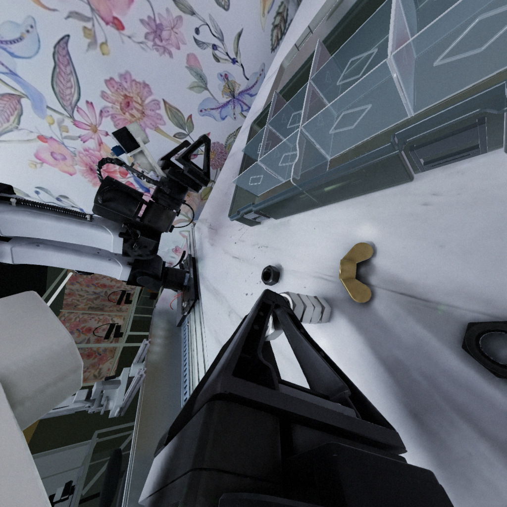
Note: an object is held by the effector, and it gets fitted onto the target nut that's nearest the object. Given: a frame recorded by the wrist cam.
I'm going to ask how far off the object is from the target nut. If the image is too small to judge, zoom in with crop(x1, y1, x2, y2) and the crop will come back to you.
crop(240, 260, 360, 380)
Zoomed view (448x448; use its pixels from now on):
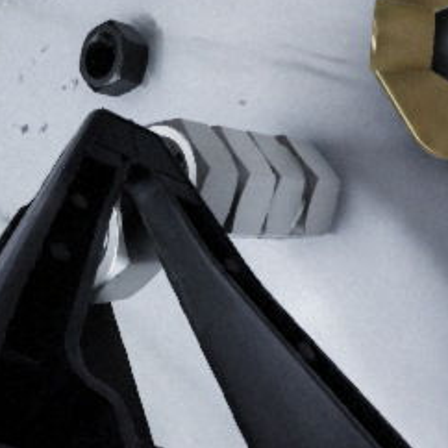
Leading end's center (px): (125, 221)
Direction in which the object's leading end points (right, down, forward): [0.80, 0.18, 0.57]
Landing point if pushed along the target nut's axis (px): (177, 225)
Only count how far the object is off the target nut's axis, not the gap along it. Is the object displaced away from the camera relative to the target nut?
No
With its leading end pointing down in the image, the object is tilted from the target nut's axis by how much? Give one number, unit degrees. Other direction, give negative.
-5.4
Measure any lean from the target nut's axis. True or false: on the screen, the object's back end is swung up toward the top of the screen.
False
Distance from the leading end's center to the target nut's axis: 12 mm
